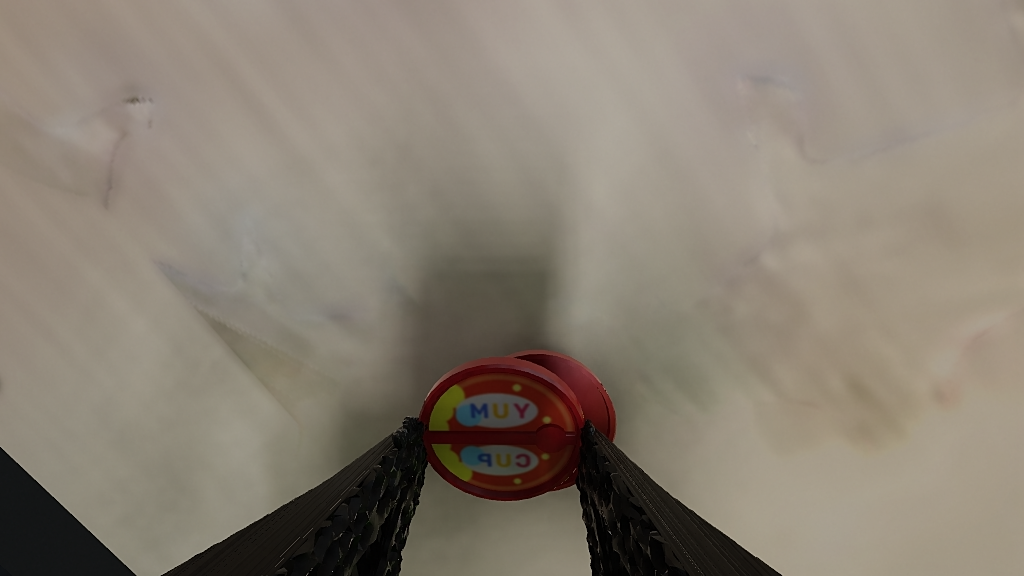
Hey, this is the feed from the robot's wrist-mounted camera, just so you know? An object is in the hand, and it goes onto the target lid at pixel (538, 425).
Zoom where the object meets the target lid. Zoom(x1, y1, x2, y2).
zoom(240, 196, 620, 576)
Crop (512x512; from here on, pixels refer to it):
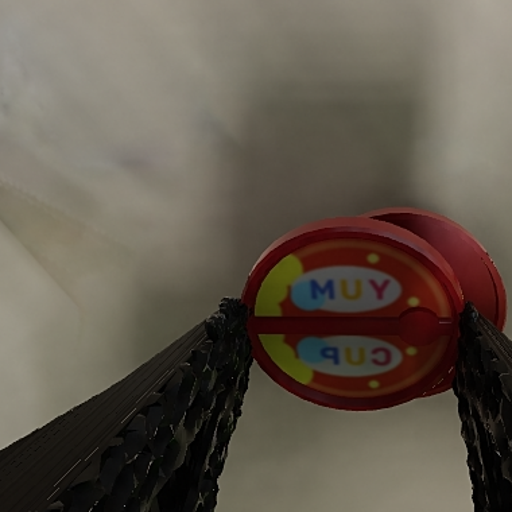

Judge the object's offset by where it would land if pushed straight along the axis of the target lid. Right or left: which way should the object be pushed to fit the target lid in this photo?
It should be pushed to the right.

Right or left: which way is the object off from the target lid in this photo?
It's off to the left.

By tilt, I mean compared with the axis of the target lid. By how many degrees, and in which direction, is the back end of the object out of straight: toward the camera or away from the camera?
8°, away from the camera

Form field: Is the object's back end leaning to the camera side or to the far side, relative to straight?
The back end leans 8° to the far side.

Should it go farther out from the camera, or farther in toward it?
Farther out from the camera, 3 mm.

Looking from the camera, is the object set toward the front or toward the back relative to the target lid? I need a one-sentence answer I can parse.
It is set toward the front.
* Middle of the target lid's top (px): (401, 309)
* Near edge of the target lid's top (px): (405, 212)
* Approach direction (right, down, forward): [0.05, -0.16, 0.99]
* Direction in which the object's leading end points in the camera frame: [0.05, -0.30, 0.95]
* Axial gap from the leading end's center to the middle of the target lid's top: 7 mm
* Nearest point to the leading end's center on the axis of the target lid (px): (402, 328)
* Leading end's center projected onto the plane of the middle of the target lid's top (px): (355, 295)
